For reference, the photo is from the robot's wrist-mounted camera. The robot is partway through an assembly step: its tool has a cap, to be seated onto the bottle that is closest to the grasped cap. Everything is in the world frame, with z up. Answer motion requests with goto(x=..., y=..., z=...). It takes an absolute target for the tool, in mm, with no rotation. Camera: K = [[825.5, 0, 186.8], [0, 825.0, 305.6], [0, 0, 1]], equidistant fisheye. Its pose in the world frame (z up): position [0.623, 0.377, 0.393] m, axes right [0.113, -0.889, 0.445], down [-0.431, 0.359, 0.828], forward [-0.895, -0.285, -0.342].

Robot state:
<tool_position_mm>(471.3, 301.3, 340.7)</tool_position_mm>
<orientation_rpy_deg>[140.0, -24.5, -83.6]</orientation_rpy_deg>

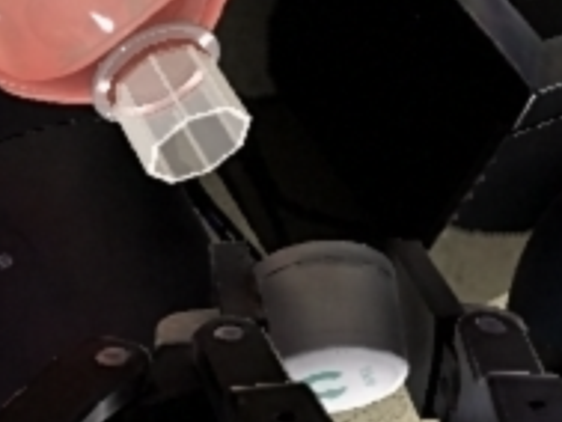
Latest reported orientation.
[140.0, -24.5, -83.6]

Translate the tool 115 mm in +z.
goto(x=471.3, y=301.3, z=455.7)
